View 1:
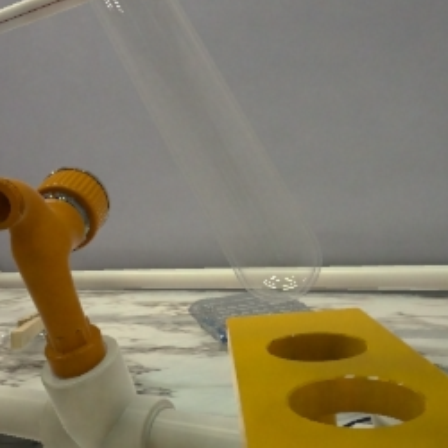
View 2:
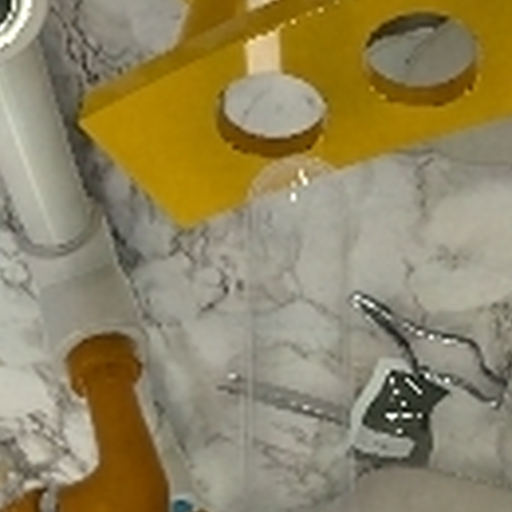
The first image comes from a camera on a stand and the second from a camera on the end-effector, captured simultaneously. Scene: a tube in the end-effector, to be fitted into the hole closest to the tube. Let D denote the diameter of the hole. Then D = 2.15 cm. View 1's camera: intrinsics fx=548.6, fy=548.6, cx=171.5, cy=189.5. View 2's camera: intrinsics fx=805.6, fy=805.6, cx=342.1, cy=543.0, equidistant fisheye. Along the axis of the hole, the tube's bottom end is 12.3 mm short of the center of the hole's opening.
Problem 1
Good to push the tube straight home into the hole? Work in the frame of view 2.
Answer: No. Tilt the tube's tail end 3° left and 25° to the near side, pivoting on its leading end. Move the tube 6.3 mm left. Then guide it straight in.

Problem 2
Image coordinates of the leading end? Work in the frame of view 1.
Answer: [298, 297]

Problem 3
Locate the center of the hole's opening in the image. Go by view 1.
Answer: [316, 345]

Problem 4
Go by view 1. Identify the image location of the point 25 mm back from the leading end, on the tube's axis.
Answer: [243, 198]

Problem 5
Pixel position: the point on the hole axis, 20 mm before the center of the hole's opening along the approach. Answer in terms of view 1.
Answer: [307, 258]

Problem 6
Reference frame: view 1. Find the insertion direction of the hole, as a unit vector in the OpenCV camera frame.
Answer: [0.09, 1.00, -0.01]

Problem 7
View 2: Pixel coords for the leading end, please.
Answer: [300, 160]

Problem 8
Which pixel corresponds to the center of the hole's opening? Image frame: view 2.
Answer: [271, 117]

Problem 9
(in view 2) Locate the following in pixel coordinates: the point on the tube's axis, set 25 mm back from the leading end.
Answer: [298, 285]

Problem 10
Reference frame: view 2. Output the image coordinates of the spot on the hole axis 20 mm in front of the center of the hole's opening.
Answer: [263, 184]

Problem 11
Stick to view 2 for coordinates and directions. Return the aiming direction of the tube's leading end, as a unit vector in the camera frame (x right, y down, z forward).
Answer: [0.00, -1.00, -0.07]

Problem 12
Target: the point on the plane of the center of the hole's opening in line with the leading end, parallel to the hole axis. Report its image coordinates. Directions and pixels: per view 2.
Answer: [303, 120]

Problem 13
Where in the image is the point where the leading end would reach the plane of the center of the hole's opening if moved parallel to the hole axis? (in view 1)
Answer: [304, 353]
